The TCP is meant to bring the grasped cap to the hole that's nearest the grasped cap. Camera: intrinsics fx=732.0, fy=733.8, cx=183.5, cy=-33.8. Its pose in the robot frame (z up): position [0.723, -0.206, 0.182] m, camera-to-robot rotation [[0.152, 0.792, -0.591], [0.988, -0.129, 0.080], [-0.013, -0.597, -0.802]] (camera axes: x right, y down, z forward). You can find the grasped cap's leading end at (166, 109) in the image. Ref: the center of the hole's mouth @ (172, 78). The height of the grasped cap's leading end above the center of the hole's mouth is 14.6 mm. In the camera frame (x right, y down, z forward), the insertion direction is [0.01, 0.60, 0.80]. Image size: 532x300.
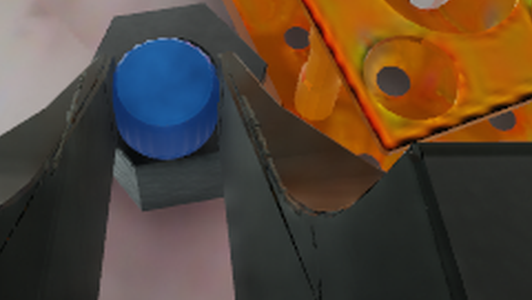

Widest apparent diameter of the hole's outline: 95 px
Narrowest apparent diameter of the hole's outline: 85 px
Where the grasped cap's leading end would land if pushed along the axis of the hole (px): (168, 138)
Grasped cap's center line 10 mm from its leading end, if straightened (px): (164, 86)
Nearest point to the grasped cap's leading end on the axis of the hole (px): (170, 46)
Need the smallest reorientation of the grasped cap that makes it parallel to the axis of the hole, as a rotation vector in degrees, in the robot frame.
[0, 0, 0]
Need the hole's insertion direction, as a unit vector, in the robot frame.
[0.00, 0.00, -1.00]
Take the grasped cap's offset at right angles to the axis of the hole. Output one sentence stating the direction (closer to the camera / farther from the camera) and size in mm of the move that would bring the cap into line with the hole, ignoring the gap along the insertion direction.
Move it 14.8 mm farther from the camera.
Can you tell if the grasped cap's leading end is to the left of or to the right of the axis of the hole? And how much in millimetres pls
Left, 1.7 mm
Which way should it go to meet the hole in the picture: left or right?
Right
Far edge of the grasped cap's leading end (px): (163, 63)
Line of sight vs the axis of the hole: 28 deg
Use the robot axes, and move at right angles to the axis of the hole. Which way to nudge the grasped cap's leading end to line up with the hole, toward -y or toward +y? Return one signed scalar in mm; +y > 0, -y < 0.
2.9
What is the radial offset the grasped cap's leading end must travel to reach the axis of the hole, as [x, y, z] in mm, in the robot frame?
[-14.6, 2.9, 0.0]
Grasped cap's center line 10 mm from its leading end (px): (164, 86)
